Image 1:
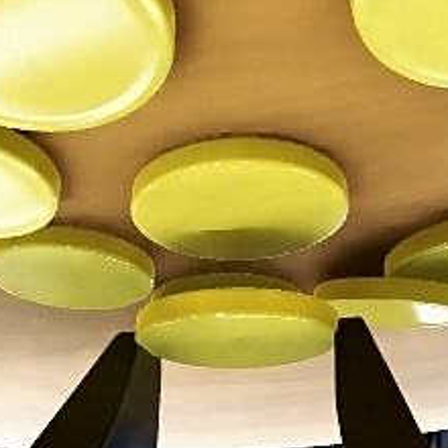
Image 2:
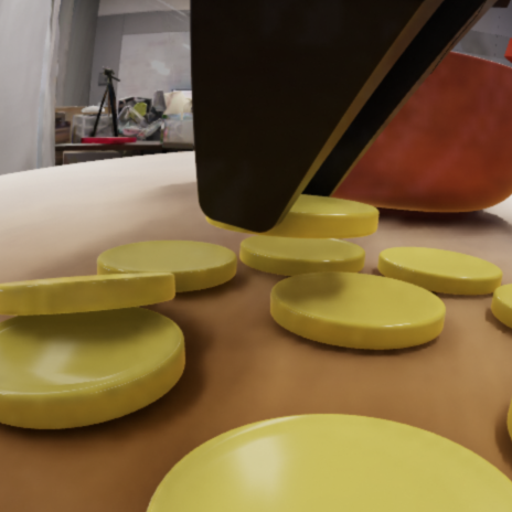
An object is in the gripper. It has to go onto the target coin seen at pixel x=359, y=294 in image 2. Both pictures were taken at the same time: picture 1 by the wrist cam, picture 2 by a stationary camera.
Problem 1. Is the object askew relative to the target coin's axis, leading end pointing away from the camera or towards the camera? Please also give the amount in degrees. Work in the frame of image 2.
0.9° towards
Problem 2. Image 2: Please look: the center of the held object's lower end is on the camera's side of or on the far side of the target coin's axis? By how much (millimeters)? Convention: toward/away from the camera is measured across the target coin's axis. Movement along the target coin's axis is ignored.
5.1 mm to the far side
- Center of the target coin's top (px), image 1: (239, 219)
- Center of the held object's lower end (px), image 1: (238, 321)
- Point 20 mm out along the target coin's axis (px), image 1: (242, 368)
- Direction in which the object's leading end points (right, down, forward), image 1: [0.04, -0.77, 0.64]
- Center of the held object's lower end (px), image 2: (291, 223)
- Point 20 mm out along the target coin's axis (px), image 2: (373, 170)
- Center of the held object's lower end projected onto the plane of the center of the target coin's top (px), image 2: (287, 279)
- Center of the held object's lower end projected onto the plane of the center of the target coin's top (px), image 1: (237, 259)
